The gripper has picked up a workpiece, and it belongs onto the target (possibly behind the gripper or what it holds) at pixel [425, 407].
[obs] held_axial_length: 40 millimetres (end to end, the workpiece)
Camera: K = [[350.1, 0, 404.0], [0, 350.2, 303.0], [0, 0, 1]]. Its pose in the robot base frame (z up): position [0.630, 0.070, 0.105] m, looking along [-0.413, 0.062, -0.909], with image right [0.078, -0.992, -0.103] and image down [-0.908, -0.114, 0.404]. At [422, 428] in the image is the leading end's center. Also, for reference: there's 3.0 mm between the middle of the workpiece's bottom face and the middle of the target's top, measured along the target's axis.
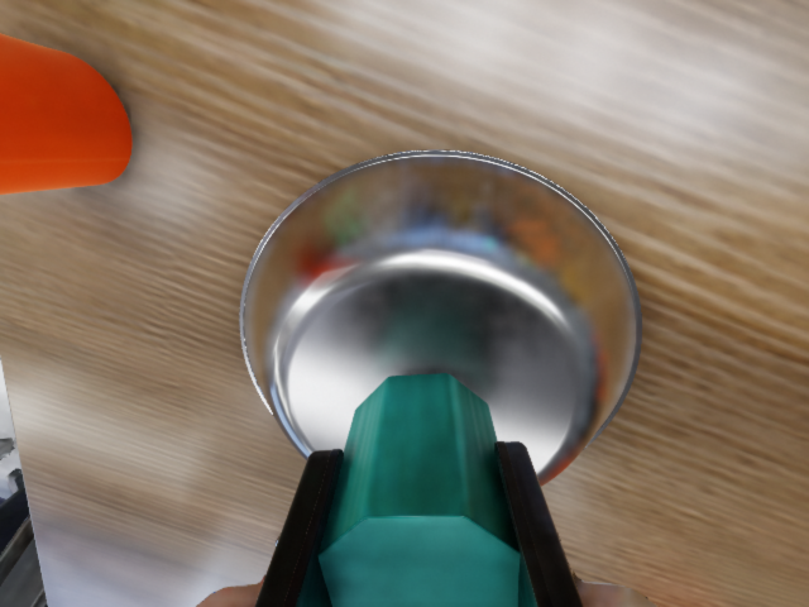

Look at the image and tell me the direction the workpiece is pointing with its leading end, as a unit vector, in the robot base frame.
[-0.03, 0.05, -1.00]

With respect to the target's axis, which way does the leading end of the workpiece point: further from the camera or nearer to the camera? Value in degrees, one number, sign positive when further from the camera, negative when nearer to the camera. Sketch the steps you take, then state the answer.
If it were straight, the workpiece would be seen about 44° from end-on
It's seen about 42° from end-on
Its rear end leans 44 - 42 = 2° nearer to the camera, so its leading end points further from the camera
=> 2

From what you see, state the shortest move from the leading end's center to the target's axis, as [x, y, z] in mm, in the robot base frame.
[5.1, -0.3, 0.0]

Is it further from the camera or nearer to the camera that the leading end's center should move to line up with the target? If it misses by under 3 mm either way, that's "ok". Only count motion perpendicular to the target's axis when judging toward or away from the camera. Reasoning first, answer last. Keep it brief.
Leading end at [422, 428], target at [425, 407]
Gap along the axis ≈ 3.0 mm
Pushed straight on, it lands at [423, 421]
Its miss has a component of 13.7 px further from the camera
Scale that way ≈ 2.7 px/mm
Offset = 13.7 / 2.7 = 5.1 mm
=> Nearer
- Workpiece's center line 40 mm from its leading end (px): [421, 585]
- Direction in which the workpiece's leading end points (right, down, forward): [0.05, -0.38, 0.92]
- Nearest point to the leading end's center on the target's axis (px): [425, 414]
